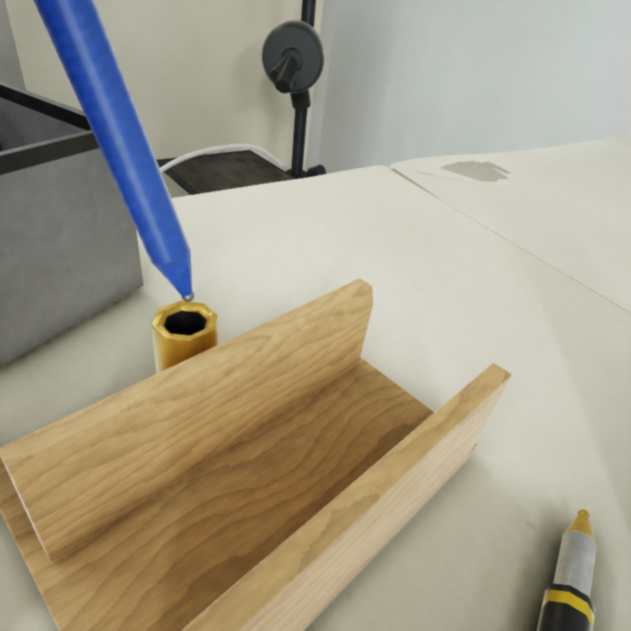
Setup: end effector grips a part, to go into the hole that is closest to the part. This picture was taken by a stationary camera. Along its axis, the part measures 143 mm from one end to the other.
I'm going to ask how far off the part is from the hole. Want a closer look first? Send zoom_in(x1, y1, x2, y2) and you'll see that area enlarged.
zoom_in(70, 170, 260, 360)
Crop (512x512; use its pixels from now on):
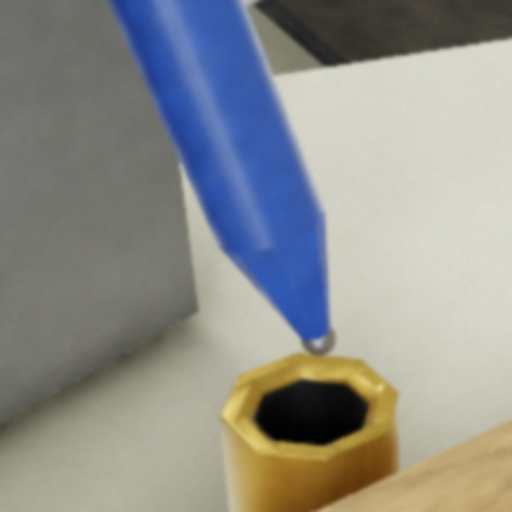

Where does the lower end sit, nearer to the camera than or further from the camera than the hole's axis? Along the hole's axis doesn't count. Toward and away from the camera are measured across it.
further

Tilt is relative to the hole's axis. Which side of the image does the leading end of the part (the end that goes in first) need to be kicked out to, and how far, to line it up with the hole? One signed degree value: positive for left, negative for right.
16.9°

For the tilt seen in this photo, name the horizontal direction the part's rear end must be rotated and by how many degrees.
Right, 16.9°

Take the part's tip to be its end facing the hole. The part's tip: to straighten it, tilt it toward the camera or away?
Away, by 8.2°.

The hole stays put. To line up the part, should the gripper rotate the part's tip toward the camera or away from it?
Rotate the tip 8.2° away from the camera.

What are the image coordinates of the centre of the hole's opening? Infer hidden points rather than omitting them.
(311, 402)

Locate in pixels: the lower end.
(324, 352)

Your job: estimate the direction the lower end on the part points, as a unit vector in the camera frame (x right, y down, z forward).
[0.20, 0.81, 0.55]

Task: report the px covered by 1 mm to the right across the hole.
9.9

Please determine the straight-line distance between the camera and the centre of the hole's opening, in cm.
13.9 cm

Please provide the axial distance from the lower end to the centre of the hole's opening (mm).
3.9

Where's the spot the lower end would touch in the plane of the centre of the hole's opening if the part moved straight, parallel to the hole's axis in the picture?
(326, 382)
